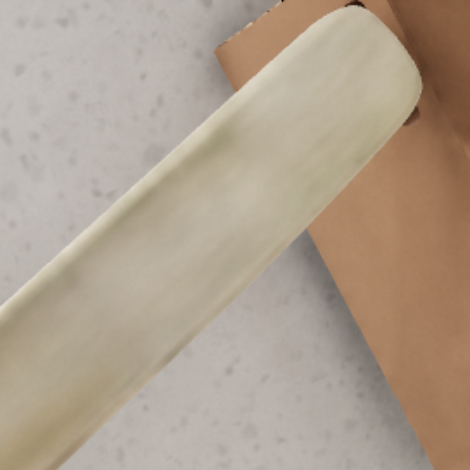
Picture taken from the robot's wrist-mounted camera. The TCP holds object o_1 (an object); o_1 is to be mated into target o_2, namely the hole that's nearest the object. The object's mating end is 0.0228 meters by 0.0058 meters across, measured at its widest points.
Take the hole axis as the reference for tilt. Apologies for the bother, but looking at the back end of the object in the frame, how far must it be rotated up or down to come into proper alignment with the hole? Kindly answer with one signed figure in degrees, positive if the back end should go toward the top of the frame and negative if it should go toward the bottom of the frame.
+12.6°

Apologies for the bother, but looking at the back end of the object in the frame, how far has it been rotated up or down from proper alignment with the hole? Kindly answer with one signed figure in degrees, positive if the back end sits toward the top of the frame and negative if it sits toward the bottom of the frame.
-12.6°

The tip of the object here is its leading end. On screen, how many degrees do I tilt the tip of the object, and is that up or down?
12.6°, down

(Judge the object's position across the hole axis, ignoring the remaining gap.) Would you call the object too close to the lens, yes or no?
Yes

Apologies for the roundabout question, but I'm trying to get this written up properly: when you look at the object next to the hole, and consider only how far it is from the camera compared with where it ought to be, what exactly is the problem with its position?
It's too close to the camera

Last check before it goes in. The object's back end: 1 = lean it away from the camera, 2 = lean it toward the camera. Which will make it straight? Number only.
1

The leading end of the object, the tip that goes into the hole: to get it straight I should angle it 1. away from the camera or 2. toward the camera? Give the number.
2

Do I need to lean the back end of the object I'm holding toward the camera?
No.

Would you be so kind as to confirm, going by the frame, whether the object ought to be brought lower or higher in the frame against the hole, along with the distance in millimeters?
Lower, 2.5 mm

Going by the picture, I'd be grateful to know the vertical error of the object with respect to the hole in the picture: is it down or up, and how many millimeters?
Up, 2.5 mm

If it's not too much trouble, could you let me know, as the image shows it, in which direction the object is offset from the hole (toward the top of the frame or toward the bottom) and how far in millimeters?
Toward the top of the frame, 2.5 mm
